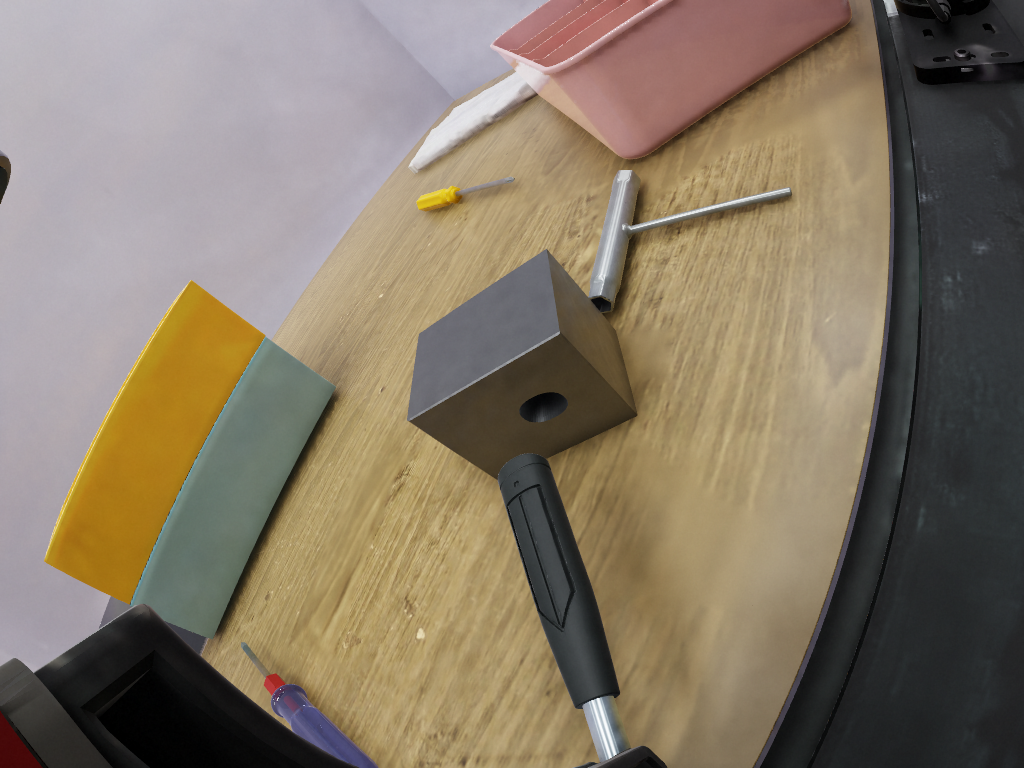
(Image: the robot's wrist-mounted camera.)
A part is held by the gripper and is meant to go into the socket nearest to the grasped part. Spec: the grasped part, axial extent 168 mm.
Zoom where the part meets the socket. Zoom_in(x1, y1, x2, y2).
zoom_in(370, 370, 680, 680)
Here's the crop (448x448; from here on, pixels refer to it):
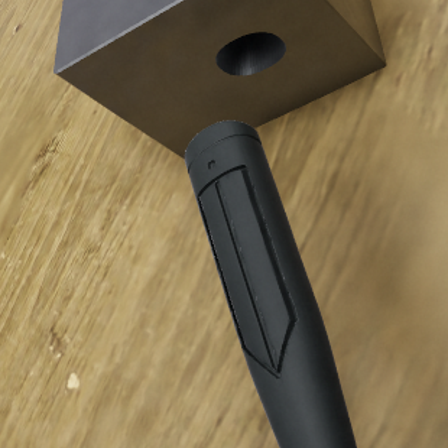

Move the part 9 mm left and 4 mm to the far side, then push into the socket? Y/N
No. That move goes the wrong way. Tilt the part's back end 11 degrees left and 5 degrees to the far side, pivoting on its leading end. Move the part 9 mm right and 4 mm to the far side. Then push it straight in.
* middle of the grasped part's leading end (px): (219, 140)
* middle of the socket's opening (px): (250, 54)
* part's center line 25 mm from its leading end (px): (246, 226)
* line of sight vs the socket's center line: 50 degrees
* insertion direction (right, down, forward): [-0.03, -0.73, 0.68]
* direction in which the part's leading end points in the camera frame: [-0.22, -0.63, 0.74]
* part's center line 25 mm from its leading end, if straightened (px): (224, 235)
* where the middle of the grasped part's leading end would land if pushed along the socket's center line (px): (214, 48)
